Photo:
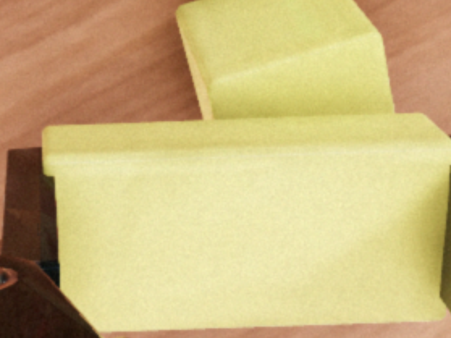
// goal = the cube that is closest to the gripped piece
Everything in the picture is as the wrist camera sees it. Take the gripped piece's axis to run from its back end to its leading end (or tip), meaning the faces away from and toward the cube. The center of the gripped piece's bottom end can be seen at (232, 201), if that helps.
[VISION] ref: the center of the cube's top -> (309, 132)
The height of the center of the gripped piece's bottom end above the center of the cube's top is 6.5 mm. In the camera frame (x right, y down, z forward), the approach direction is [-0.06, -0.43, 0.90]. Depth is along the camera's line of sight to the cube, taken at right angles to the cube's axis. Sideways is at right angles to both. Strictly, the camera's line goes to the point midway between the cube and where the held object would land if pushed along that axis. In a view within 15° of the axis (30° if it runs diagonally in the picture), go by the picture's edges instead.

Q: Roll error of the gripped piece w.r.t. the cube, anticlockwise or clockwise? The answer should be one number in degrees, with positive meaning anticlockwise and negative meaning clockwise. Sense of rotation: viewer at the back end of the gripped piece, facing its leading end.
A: -16
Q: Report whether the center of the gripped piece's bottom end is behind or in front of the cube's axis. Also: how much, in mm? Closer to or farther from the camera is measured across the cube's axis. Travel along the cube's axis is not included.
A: behind, 2.0 mm
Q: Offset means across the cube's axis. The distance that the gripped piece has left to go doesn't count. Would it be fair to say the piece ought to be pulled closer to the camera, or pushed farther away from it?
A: pulled
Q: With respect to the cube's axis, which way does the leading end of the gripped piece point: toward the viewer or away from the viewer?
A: away
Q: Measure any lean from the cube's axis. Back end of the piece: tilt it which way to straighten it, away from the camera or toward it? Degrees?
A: Away from the camera, 11°
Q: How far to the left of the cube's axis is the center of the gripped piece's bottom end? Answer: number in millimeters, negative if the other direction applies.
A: 16.0
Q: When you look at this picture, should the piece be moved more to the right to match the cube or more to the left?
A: right
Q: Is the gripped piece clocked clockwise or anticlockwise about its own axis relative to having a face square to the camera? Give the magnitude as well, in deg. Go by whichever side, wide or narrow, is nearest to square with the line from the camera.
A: clockwise, 22°
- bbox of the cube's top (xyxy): [201, 29, 411, 226]
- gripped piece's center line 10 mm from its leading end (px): (243, 228)
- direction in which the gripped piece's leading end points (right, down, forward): [-0.02, -0.25, 0.97]
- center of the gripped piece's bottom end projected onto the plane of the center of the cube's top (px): (223, 178)
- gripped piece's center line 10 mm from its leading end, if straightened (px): (246, 239)
